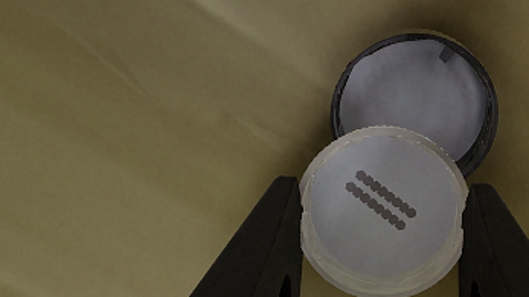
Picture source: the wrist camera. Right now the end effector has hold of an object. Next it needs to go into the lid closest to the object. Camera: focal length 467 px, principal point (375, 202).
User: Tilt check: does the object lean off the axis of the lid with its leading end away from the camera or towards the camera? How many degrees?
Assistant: away, 14°
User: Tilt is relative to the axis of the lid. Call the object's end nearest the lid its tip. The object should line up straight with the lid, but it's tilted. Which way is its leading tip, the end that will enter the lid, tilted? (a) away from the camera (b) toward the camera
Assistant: a
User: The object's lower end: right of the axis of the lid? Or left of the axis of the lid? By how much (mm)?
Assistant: left, 6.9 mm
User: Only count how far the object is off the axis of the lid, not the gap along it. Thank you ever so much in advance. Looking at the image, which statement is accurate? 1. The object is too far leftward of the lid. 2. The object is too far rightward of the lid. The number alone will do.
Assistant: 1
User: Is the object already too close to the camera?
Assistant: No
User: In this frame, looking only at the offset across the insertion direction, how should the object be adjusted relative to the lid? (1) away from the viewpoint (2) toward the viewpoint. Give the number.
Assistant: 2
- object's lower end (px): (382, 204)
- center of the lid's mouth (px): (413, 121)
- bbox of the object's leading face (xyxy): [305, 125, 461, 278]
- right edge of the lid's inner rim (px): (494, 120)
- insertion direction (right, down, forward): [0.04, -0.44, 0.90]
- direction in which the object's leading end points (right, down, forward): [0.02, -0.20, 0.98]
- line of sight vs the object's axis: 12°
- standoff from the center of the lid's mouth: 36.7 mm
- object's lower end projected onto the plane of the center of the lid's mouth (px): (386, 142)
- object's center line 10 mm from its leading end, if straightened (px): (381, 229)
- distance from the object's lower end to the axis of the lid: 8.8 mm
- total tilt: 15°
